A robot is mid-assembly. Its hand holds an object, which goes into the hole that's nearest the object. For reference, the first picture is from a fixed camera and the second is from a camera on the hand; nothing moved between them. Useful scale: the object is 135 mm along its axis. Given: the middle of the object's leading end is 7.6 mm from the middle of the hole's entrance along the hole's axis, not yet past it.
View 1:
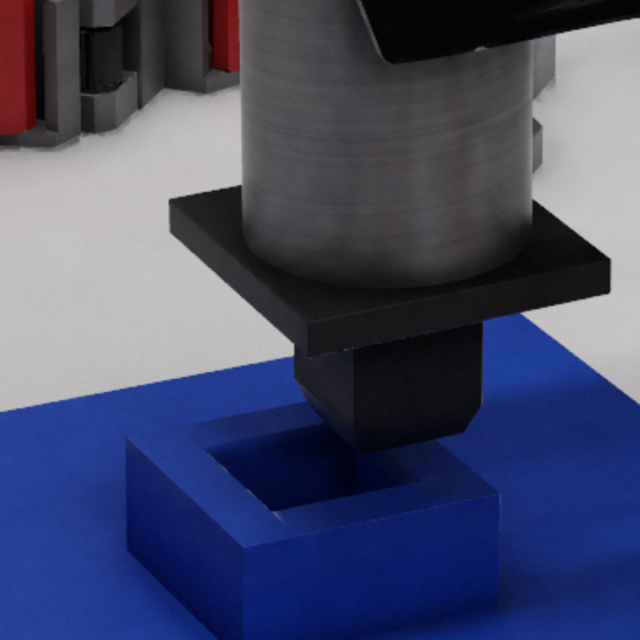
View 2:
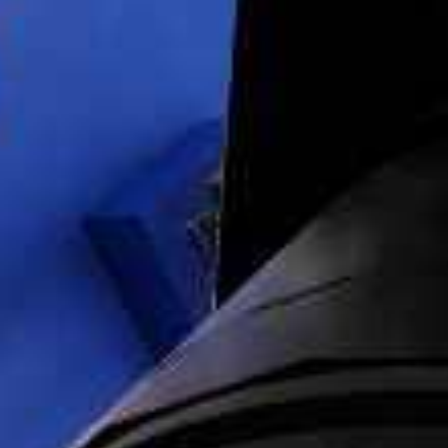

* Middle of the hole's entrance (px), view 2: (243, 245)
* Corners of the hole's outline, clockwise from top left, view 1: (205, 448), (346, 419), (418, 479), (274, 510)
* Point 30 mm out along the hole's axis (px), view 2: (362, 240)

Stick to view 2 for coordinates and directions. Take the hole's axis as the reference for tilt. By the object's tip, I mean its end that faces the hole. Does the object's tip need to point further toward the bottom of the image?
No

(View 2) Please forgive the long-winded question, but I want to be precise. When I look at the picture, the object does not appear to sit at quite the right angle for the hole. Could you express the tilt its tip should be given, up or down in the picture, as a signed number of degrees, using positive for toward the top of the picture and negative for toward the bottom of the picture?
+1.7°
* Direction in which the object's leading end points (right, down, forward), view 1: [-0.01, 0.92, 0.40]
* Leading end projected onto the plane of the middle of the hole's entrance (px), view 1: (387, 471)
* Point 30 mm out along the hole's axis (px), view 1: (312, 269)
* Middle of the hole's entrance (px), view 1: (311, 464)

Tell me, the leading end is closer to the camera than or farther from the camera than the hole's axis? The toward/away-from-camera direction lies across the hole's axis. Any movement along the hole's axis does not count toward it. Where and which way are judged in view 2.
Closer

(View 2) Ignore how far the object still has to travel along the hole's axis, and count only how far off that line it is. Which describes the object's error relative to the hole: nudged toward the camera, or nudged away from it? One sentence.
It's nudged toward the camera.
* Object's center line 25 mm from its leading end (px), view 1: (387, 260)
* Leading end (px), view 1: (388, 422)
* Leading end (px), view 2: (232, 239)

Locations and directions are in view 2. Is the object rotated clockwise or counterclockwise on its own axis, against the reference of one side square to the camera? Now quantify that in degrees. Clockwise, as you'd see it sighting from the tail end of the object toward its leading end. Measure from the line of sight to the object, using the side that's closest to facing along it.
29.2° counterclockwise
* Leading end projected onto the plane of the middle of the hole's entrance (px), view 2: (203, 240)
